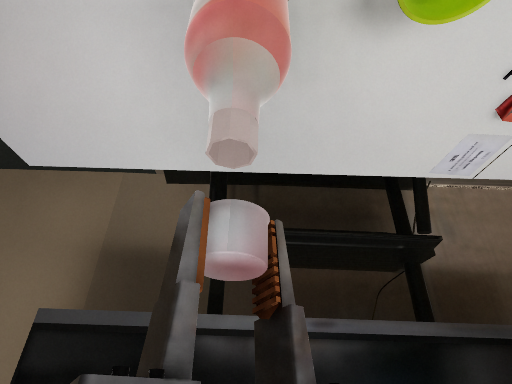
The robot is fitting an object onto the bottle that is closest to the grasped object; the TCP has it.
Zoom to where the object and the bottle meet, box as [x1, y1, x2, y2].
[150, 120, 340, 310]
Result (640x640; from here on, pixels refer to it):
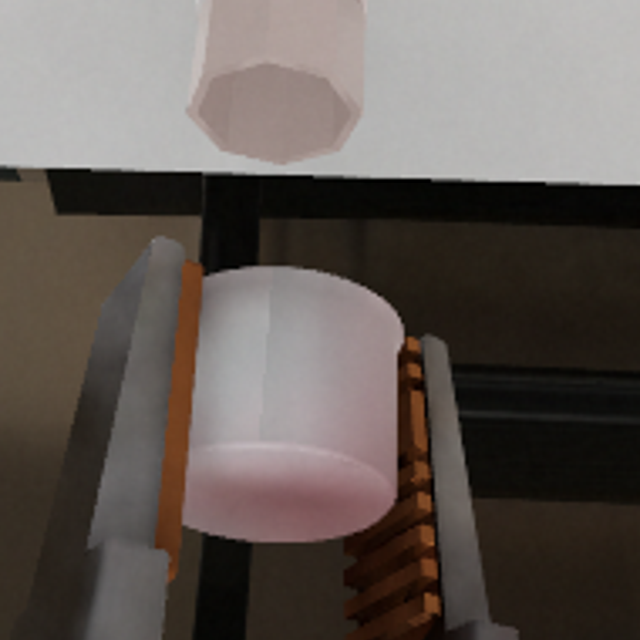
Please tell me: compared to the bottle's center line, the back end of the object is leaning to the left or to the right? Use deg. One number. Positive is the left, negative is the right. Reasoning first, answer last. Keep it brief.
Leading end at (281, 335)
20 mm back along its center line: (271, 482)
If it were straight, that would be at (271, 486)
The difference has a component of 1.0 px to the left
At about 8.45 px/mm, that's 1.0 / 8.45 = 0.1 mm
Its back end leans asin(0.1 / 20) = 0° that way
Final answer: 0
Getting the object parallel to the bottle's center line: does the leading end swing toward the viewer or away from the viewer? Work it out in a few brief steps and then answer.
If it were straight, the object would be seen about 64° from end-on
It's seen about 60° from end-on
Its back end leans 64 - 60 = 4° toward the viewer, so its leading end points away from the viewer
Final answer: Toward
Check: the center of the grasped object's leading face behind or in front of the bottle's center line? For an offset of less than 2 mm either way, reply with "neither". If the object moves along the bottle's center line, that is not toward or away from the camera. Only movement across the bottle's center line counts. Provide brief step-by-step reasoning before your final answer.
Leading end at (281, 335), bottle at (274, 114)
Gap along the axis ≈ 30.4 mm
Pushed straight on, it lands at (294, 145)
Its miss has a component of 29.3 px away from the viewer
Scale that way ≈ 4.27 px/mm
Offset = 29.3 / 4.27 = 6.9 mm
Final answer: Behind
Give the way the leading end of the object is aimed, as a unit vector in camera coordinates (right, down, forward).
[0.02, -0.81, 0.58]
